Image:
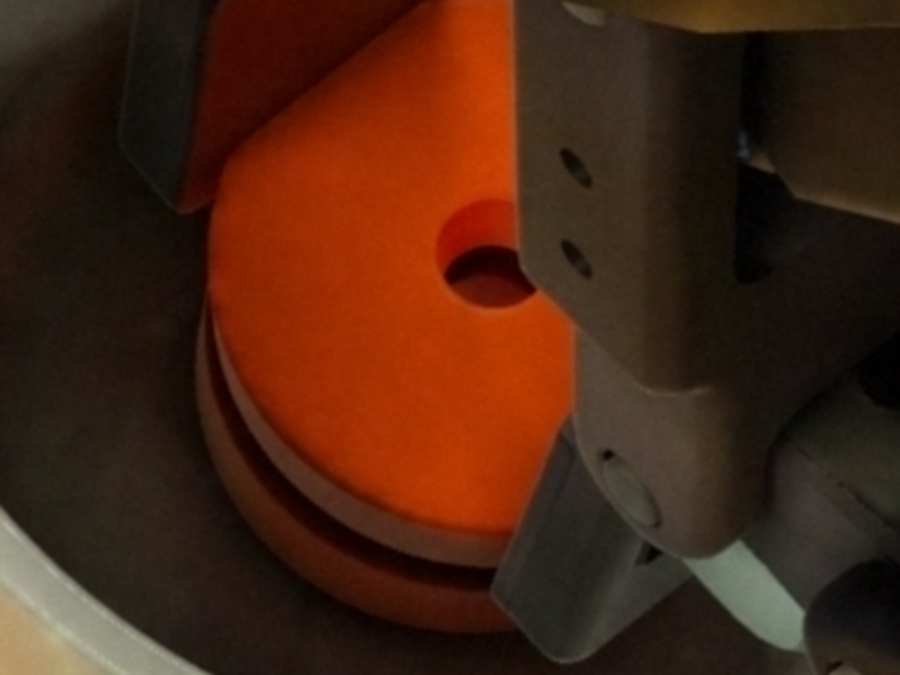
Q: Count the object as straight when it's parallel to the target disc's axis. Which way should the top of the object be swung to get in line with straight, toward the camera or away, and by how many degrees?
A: Away from the camera, 6°
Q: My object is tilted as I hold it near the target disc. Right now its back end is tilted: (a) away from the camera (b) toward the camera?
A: b
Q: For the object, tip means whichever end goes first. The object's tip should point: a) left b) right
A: a
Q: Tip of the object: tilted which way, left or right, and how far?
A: 4° to the right
